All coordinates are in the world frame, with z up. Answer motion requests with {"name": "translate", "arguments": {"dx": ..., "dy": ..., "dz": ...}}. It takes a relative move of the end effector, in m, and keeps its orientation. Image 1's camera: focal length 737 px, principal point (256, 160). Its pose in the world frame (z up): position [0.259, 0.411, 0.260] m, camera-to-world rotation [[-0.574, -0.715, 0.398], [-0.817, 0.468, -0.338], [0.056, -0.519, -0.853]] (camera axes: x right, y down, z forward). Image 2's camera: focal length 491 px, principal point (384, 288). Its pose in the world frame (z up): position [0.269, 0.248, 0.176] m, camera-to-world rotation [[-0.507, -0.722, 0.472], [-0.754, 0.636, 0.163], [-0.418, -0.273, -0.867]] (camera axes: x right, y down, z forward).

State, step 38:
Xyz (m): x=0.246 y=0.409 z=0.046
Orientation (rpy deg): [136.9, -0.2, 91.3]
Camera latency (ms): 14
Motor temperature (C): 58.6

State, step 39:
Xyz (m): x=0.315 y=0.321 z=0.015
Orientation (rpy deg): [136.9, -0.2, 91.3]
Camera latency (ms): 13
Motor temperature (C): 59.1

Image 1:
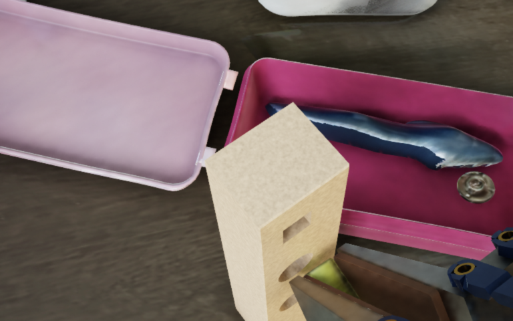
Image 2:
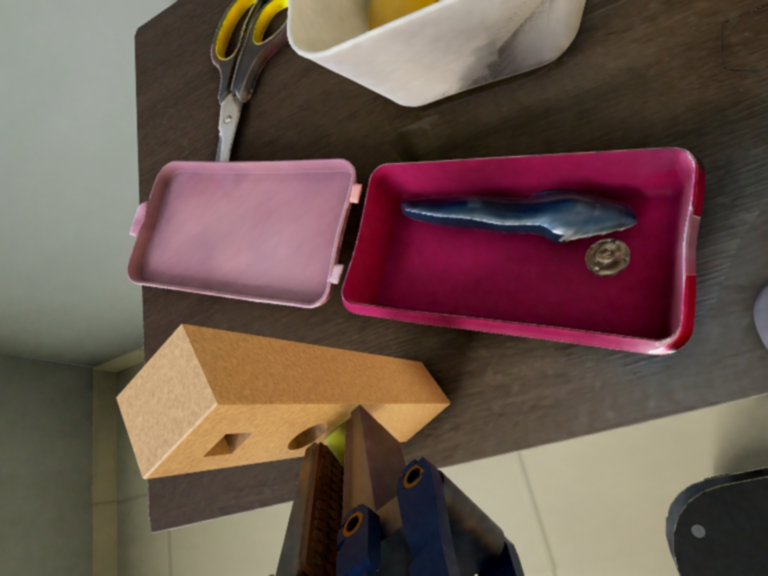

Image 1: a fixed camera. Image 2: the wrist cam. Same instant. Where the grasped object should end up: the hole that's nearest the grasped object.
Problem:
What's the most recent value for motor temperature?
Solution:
59.1 C

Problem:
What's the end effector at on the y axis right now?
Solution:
0.321

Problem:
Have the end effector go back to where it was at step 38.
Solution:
{"name": "translate", "arguments": {"dx": -0.069, "dy": 0.088, "dz": 0.031}}

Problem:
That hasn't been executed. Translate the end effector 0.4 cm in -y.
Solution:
{"name": "translate", "arguments": {"dx": 0.000, "dy": -0.004, "dz": 0.000}}
